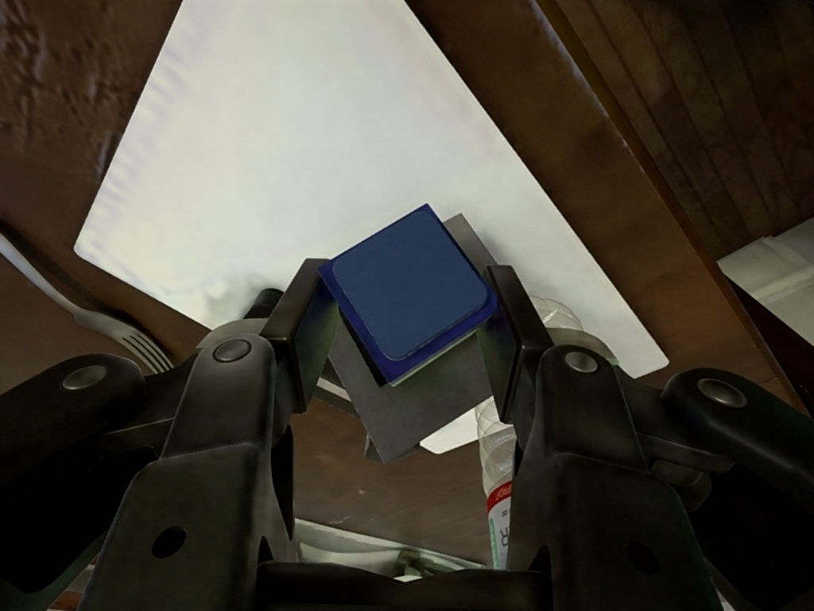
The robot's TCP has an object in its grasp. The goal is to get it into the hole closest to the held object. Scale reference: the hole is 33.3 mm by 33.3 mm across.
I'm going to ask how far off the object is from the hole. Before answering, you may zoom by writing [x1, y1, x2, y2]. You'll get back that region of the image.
[310, 170, 610, 470]
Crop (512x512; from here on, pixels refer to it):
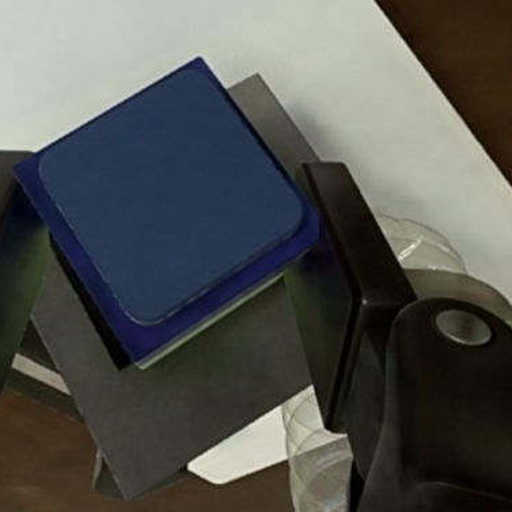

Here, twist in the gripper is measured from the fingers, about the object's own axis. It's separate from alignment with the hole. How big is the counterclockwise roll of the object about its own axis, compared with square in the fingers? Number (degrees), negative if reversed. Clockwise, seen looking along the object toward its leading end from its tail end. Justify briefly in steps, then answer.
Across its leading end, its midline runs from x=97, y=300 to x=231, y=214
Square in the fingers, that would run from x=85, y=253 to x=246, y=259
So it's rolled about 35° counterclockwise
Answer: 35

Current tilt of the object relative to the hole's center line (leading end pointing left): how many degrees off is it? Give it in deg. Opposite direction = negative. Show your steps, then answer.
Leading end at x=166, y=256
30 mm back along its center line: x=168, y=215
If it were straight, that would be at x=170, y=205
The difference has a component of 1.7 px left
At about 6.67 px/mm, that's 1.7 / 6.67 = 0.3 mm
Its tail end leans asin(0.3 / 30) = 1° that way, so its leading end points right
Answer: -1

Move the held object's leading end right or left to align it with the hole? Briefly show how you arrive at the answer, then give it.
Leading end at x=166, y=256, hole at x=149, y=255
Gap along the axis ≈ 1.4 mm
Pushed straight in, it lands at x=166, y=258
Its miss has a component of 16.2 px right
Scale that way ≈ 4.99 px/mm
Offset = 16.2 / 4.99 = 3.2 mm
Answer: left

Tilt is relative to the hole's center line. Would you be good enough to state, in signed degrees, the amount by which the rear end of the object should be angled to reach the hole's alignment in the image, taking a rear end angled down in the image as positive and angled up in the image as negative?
-3°

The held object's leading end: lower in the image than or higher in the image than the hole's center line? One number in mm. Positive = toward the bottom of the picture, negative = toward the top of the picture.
0.6

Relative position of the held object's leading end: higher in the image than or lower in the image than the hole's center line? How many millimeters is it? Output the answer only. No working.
lower, 0.6 mm

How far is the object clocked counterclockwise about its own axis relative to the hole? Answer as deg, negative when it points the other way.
3

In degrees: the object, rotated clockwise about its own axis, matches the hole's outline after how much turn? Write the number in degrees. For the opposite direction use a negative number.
3
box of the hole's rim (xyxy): [37, 151, 264, 371]
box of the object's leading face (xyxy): [55, 152, 278, 370]
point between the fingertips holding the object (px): x=168, y=205
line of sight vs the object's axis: 12°
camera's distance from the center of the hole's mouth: 12.1 cm
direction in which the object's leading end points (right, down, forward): [-0.01, 0.25, 0.97]
